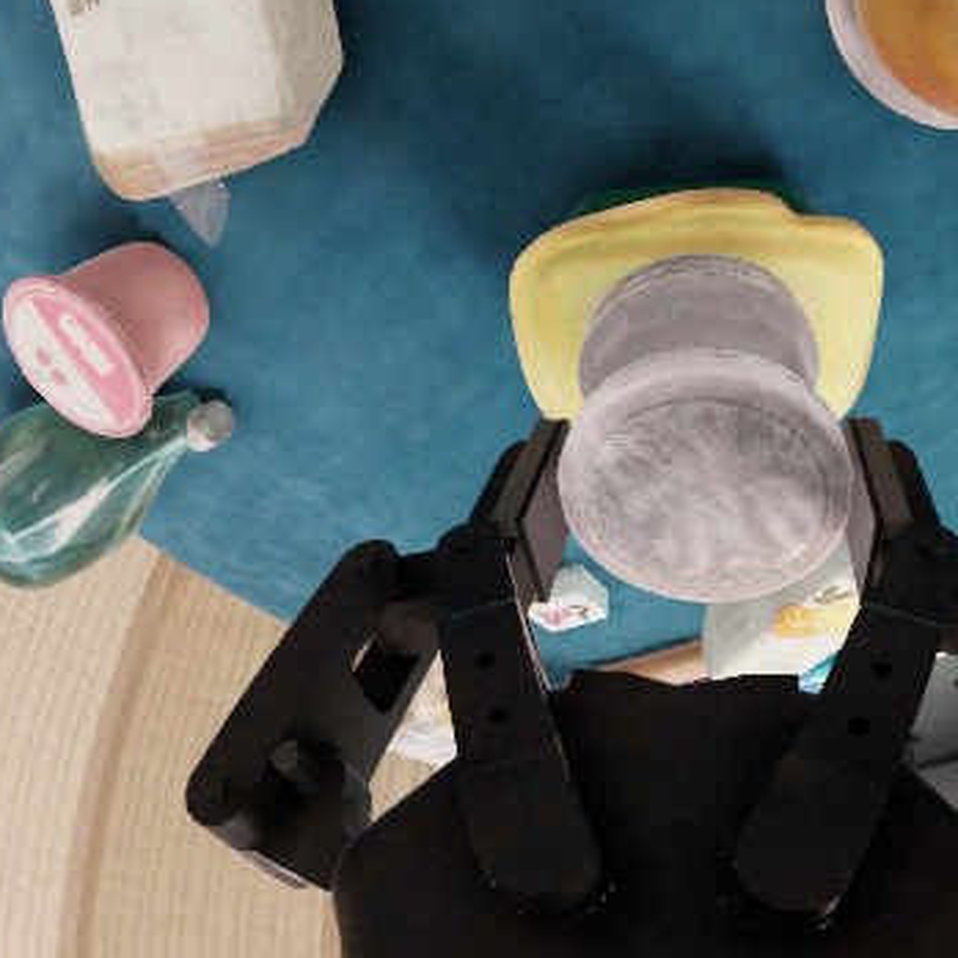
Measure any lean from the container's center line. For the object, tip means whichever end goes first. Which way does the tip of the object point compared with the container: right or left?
Right
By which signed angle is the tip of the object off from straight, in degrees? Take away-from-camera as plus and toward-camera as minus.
+14°
